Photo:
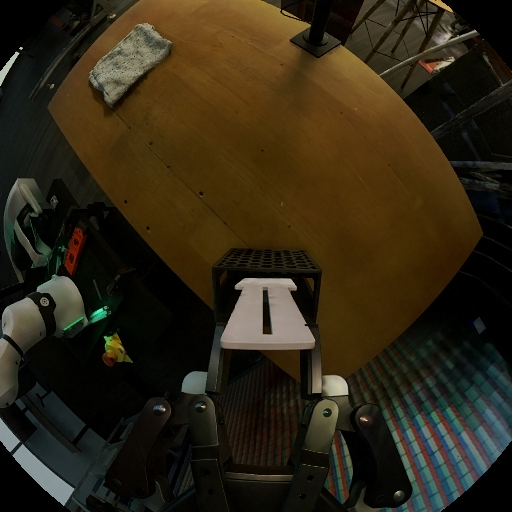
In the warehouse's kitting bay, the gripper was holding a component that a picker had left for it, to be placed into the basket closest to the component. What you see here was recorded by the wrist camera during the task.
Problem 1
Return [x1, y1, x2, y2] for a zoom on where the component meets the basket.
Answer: [90, 220, 380, 510]
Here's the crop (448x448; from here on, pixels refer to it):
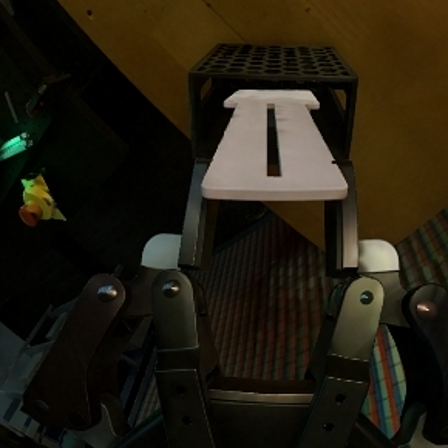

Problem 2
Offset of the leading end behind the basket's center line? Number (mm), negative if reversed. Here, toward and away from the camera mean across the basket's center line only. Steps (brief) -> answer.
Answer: Leading end at [274, 108], basket at [271, 118]
Gap along the axis ≈ 4.4 mm
Pushed straight in, it lands at [274, 106]
Its miss has a component of 12.5 px toward the viewer
Scale that way ≈ 1.18 px/mm
Offset = 12.5 / 1.18 = 10.6 mm
So: -10.6

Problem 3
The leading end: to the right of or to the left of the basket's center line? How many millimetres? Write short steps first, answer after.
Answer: Leading end at [274, 108], basket at [271, 118]
Gap along the axis ≈ 4.4 mm
Pushed straight in, it lands at [274, 106]
Its miss has a component of 2.1 px to the right
Scale that way ≈ 1.28 px/mm
Offset = 2.1 / 1.28 = 1.6 mm
So: right, 1.6 mm

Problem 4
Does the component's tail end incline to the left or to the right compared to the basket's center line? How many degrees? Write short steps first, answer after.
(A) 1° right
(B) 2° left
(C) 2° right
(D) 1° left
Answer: Leading end at [274, 108]
50 mm back along its center line: [276, 123]
If it were straight, that would be at [272, 136]
The difference has a component of 2.9 px to the right
At about 1.61 px/mm, that's 2.9 / 1.61 = 1.8 mm
Its tail end leans asin(1.8 / 50) = 2° that way, so its leading end points to the left
So: C

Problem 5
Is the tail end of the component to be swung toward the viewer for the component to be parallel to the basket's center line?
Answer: no

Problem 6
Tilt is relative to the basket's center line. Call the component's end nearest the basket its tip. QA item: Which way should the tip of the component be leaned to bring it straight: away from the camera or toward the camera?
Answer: The tip should be leaned 10° toward the camera.
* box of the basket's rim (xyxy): [193, 76, 352, 155]
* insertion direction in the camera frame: [0.08, -0.21, 0.98]
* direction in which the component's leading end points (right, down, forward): [0.03, -0.04, 1.00]
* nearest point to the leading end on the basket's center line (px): [271, 120]
